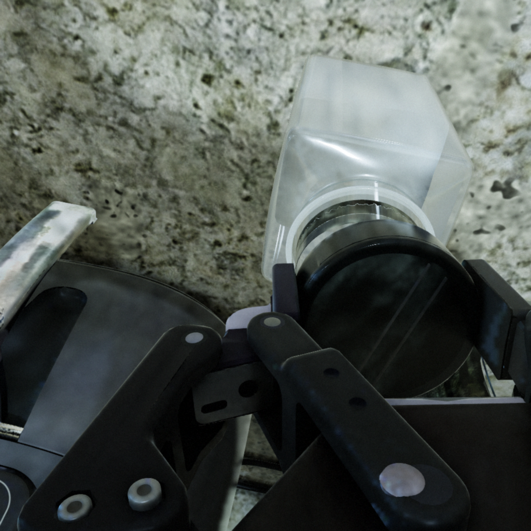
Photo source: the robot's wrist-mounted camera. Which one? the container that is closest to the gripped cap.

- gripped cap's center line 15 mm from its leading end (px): (384, 320)
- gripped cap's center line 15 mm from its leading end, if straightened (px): (377, 329)
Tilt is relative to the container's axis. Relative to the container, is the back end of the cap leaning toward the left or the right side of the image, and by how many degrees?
Toward the right side, 7.9 degrees
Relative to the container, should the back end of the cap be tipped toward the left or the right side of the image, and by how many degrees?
Toward the left side, 7.9 degrees
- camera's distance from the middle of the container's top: 18.1 cm
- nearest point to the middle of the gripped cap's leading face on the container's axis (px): (361, 301)
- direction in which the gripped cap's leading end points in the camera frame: [0.02, -0.38, 0.92]
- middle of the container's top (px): (360, 279)
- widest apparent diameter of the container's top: 141 px
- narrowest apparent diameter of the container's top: 112 px
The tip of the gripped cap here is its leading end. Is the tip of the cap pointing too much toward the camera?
No
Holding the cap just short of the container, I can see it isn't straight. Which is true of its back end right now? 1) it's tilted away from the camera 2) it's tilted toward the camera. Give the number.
2
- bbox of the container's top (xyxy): [291, 218, 432, 331]
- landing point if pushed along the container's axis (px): (373, 276)
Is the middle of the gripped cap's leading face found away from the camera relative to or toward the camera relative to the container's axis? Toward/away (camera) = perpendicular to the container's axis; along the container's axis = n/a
toward
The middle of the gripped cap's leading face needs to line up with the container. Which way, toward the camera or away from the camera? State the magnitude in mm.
away, 1.1 mm
